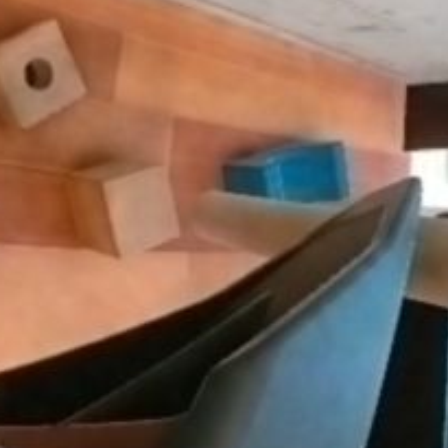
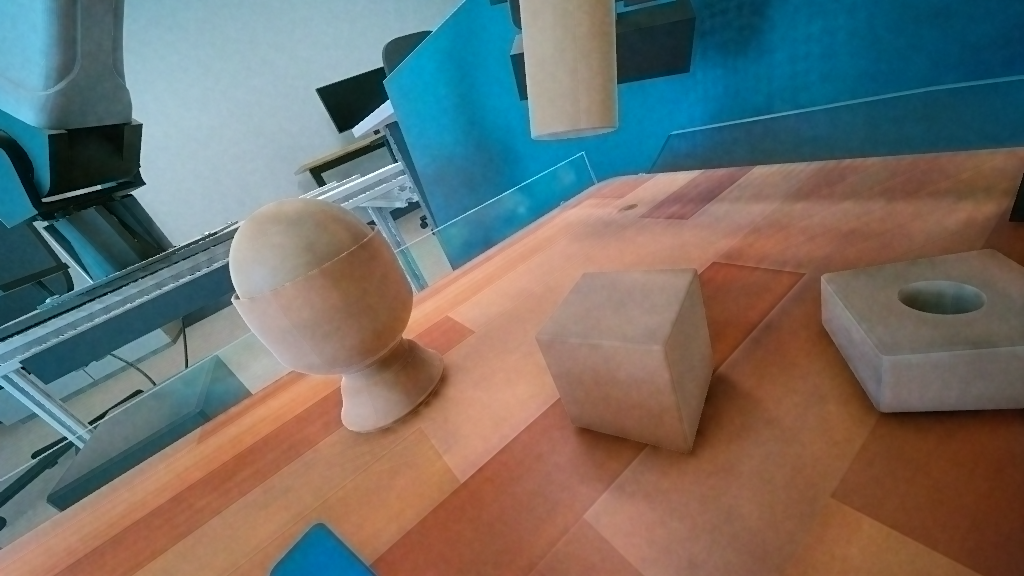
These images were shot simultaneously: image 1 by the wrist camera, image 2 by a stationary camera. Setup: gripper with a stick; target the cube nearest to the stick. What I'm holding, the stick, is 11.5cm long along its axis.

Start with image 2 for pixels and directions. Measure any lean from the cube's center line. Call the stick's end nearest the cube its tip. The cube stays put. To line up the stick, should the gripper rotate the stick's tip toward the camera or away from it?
Rotate the tip 11.8° away from the camera.

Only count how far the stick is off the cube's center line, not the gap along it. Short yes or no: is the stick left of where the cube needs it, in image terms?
No

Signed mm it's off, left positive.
-1.6 mm

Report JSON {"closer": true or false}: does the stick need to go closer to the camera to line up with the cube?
{"closer": false}

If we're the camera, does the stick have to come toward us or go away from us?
away from us

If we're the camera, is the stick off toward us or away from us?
toward us

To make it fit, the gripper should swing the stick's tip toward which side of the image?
Right

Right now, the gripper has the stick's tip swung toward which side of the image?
Left

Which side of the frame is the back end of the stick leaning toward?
Right
